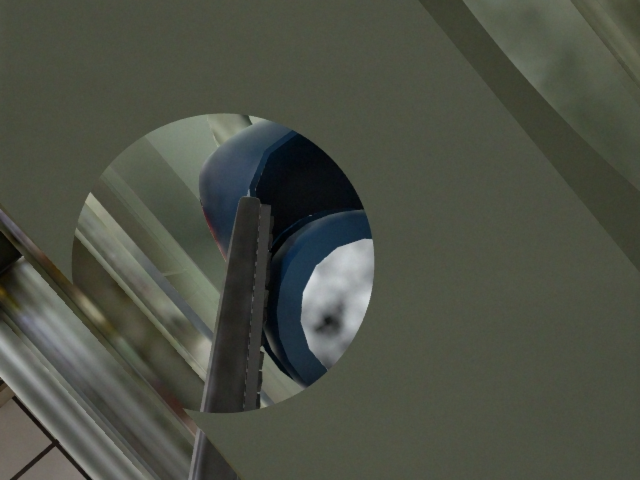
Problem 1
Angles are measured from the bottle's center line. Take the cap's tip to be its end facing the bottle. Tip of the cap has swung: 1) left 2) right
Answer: 1
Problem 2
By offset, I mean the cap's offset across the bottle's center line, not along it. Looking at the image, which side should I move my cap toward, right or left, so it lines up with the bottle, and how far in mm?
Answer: Left, 3.3 mm
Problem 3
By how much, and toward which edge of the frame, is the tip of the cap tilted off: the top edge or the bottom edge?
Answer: 2° toward the top edge
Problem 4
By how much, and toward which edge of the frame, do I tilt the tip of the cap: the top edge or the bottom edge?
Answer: 2° toward the bottom edge
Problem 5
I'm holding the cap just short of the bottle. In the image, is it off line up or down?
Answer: down
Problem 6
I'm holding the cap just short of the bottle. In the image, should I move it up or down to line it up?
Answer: up
